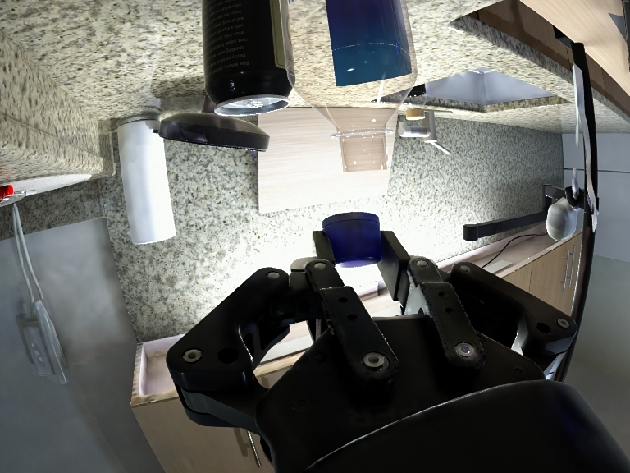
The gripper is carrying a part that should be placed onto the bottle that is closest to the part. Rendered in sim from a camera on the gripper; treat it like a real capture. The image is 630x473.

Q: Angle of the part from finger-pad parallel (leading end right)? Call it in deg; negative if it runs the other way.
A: -0.9

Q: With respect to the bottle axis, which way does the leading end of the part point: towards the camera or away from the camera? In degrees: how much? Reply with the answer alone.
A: 26.5° away

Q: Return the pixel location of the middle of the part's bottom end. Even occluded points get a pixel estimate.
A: [350, 220]

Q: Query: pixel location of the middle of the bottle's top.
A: [365, 170]

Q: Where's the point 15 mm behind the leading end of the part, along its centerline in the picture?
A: [352, 248]

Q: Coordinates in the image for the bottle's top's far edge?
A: [364, 170]

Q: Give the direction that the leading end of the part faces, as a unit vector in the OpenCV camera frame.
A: [-0.05, -0.97, 0.25]

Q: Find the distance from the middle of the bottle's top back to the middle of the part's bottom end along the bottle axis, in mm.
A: 25.6

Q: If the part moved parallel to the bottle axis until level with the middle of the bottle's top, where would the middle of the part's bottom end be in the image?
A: [346, 172]

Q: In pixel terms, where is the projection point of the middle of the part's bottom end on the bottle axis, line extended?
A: [369, 219]

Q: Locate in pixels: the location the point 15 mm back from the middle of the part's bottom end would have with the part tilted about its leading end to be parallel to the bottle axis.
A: [352, 248]
